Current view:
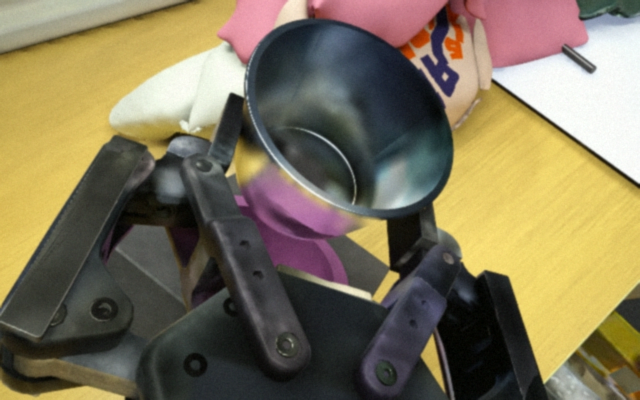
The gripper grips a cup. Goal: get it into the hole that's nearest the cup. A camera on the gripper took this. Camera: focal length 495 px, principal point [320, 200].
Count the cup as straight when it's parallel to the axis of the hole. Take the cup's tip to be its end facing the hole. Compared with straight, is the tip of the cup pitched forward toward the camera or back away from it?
The tip is pitched back away from the camera.

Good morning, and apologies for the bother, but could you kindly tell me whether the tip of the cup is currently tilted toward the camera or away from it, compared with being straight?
Away
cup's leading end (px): [299, 178]
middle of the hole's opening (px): [266, 256]
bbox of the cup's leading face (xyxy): [234, 122, 357, 241]
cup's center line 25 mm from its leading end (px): [324, 149]
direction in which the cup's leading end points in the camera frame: [-0.42, 0.41, 0.81]
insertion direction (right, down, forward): [-0.45, 0.75, 0.48]
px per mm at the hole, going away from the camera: 1.3
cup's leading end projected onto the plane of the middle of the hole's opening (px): [259, 251]
